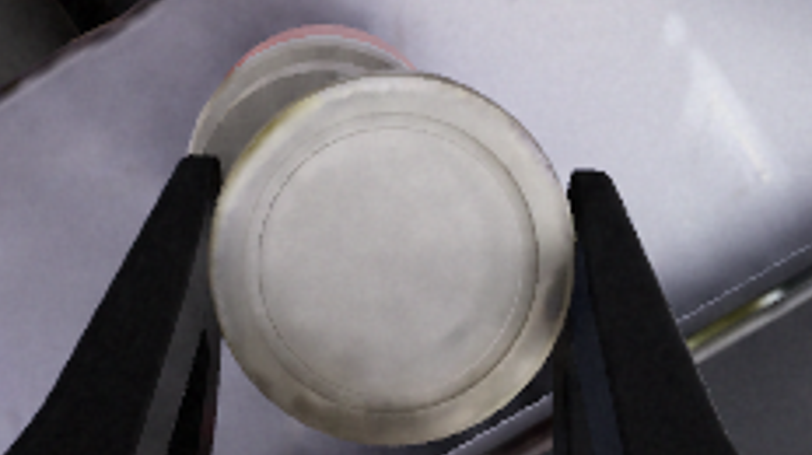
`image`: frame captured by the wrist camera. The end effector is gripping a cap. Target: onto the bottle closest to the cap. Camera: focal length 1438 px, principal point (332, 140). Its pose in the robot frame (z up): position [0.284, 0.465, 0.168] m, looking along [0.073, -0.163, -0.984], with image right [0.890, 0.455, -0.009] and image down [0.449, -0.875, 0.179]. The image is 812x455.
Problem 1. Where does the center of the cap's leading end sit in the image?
(391, 243)
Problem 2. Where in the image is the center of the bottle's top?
(321, 199)
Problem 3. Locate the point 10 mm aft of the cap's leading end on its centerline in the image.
(389, 263)
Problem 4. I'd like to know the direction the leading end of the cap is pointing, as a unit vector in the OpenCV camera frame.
[0.06, -0.10, 0.99]
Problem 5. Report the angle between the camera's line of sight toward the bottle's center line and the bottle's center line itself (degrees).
13°
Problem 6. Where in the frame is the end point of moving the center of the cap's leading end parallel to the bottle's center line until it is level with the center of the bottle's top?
(390, 233)
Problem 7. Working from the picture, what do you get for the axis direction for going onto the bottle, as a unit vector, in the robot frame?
[0.00, 0.00, -1.00]
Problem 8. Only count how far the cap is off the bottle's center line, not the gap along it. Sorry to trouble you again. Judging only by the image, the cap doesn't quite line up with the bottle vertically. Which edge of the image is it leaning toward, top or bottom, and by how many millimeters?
Bottom, 3.2 mm
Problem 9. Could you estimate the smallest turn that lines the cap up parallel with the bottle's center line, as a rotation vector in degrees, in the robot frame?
[3, 5, 0]
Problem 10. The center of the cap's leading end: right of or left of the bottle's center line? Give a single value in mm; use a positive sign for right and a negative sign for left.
6.6
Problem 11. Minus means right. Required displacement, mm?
6.6 mm
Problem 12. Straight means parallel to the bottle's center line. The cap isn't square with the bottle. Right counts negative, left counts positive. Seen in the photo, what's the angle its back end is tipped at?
3°
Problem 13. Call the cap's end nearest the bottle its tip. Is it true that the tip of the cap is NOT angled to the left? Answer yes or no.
yes
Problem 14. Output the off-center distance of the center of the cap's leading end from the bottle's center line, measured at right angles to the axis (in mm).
7.3 mm
